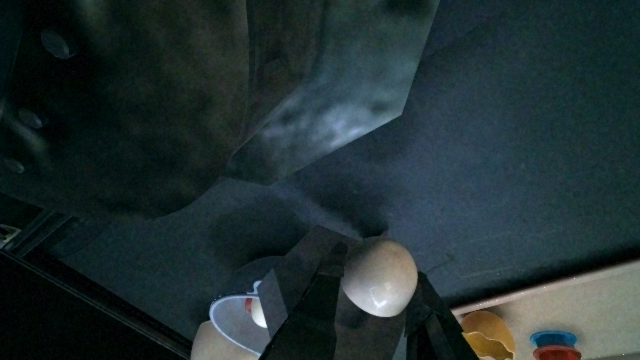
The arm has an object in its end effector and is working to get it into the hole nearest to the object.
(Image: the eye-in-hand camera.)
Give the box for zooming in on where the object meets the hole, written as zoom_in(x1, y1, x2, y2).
zoom_in(270, 190, 440, 360)
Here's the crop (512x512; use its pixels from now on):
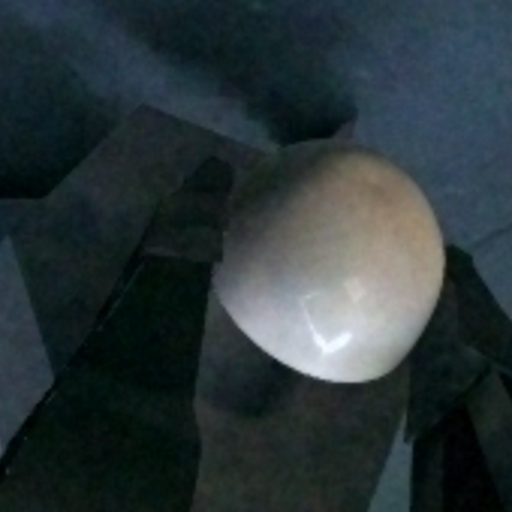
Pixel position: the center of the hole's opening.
(230, 306)
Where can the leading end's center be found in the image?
(310, 277)
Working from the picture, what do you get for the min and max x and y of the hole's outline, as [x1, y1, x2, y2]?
[138, 209, 317, 417]
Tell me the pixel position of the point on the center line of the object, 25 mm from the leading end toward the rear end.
(370, 190)
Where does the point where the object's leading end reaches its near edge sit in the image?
(238, 334)
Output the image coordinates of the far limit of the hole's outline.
(292, 262)
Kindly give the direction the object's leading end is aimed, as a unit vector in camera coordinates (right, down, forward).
[-0.28, 0.76, 0.59]
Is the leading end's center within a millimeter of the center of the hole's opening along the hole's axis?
No
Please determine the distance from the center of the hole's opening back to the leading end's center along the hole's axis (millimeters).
19.4 mm
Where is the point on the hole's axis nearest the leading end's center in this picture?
(287, 263)
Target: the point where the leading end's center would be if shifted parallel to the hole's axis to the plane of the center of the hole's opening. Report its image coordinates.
(252, 319)
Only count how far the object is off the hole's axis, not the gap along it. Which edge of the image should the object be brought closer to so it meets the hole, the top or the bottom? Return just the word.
top
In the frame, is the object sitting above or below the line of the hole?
Below
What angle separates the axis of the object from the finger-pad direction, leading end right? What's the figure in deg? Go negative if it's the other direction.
3.6
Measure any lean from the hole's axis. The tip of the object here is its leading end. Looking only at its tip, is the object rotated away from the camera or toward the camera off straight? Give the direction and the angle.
Away from the camera, 4.0°
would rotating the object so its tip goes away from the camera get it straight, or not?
no
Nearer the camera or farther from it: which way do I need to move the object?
Nearer the camera.
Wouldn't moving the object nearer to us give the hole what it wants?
Yes
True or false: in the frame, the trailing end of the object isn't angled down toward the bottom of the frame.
True
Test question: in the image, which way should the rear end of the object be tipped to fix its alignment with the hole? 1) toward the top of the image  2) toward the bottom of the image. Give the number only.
2
